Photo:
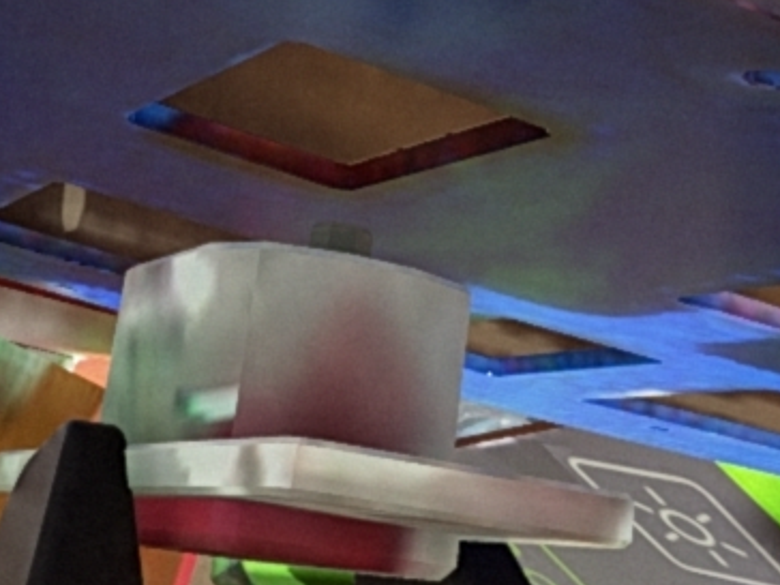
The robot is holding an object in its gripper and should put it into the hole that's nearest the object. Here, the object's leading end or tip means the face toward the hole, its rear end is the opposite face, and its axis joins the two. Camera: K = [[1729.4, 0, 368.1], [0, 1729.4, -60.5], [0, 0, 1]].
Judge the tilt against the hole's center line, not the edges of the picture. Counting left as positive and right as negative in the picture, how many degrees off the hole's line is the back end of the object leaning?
-4°
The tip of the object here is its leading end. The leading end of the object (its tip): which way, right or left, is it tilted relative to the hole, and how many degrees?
Left, 4°
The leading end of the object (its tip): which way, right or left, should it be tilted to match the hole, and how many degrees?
Right, 4°
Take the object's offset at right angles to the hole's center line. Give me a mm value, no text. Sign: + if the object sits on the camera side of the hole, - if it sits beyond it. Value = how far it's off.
-2
